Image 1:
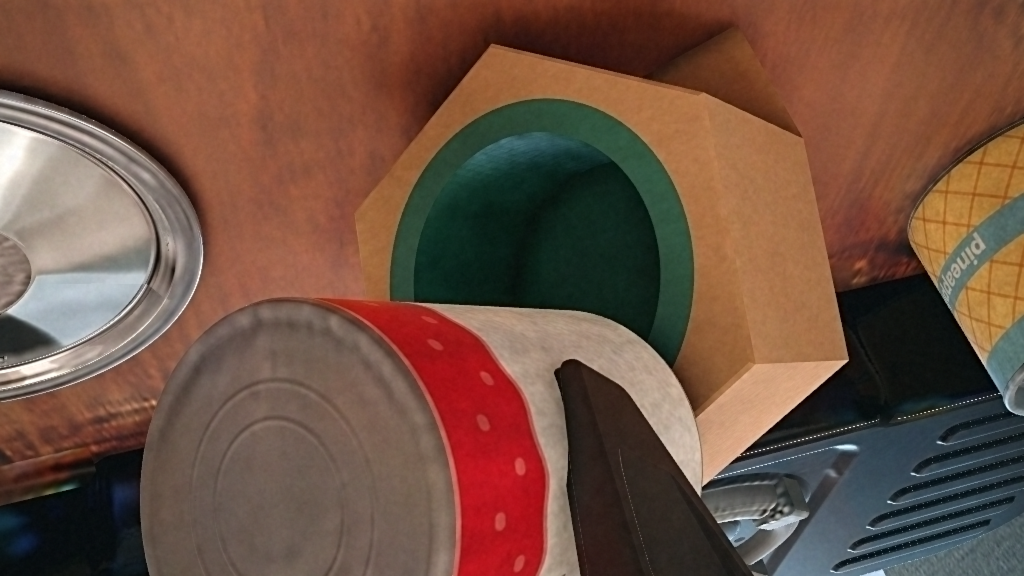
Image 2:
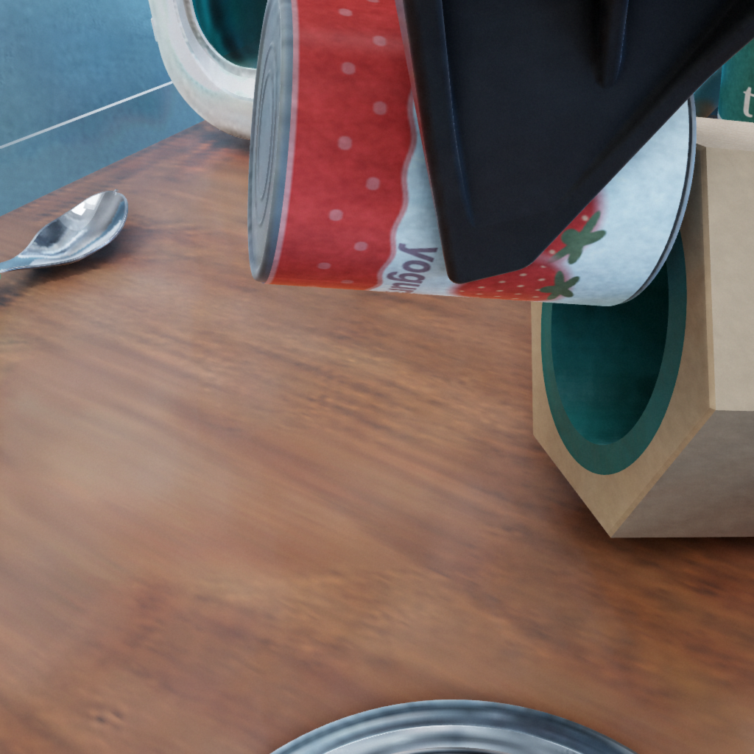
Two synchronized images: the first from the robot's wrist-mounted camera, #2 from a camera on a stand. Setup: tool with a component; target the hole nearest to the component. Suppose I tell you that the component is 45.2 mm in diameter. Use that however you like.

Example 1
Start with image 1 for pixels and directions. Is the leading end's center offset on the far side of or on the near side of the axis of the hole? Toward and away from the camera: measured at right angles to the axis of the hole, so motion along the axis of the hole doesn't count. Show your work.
Image 1: leading end at [568, 458], hole at [527, 278]
Image 2: leading end at [626, 172], hole at [602, 316]
Let g be the gap along the axis, d the offset away from image 1's camera, and s the offset downward in image 1
s ≈ 28.6 mm
In image 1 it looks -8.7 mm out along the axis: 0.55 g + 0.82 d - 0.12 s = -8.7
In image 2 it looks -2.3 mm out along the axis: 0.9 g - 0.24 d - 0.37 s = -2.3
Solving: g = 6.4 mm, d = -10.7 mm
Answer: Near side

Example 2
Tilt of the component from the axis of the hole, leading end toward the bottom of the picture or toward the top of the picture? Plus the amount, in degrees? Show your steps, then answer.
Leading end at [568, 458]
50 mm back along its center line: [346, 498]
If it were straight, that would be at [341, 496]
The difference has a component of 0.9 px toward the bottom of the picture
At about 8.84 px/mm, that's 0.9 / 8.84 = 0.1 mm
Its back end leans asin(0.1 / 50) = 0° that way
Answer: 0°

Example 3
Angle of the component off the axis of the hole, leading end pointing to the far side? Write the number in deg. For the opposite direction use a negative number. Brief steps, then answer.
If it were straight, the component would be seen about 32° from end-on
It's seen about 31° from end-on
Its back end leans 32 - 31 = 1° to the near side, so its leading end points to the far side
Answer: 1
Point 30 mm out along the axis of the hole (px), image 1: [411, 268]
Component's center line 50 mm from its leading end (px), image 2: [334, 143]
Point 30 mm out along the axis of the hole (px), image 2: [451, 309]
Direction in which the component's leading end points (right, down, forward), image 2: [0.97, 0.05, 0.22]
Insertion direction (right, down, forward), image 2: [0.97, 0.03, 0.23]
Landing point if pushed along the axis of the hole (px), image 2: [660, 175]
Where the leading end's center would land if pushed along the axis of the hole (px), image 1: [589, 454]

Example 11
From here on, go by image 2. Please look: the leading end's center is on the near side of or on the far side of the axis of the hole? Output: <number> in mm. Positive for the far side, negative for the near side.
-16.5

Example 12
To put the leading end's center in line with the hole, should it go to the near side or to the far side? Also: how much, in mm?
Far side, 16.5 mm

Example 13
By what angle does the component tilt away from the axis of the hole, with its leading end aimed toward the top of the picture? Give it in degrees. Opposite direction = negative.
-1

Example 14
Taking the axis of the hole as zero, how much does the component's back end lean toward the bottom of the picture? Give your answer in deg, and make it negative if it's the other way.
-1

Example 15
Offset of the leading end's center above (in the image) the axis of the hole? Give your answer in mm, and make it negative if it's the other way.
25.7

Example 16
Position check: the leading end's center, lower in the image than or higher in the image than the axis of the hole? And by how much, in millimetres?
Higher, 25.7 mm
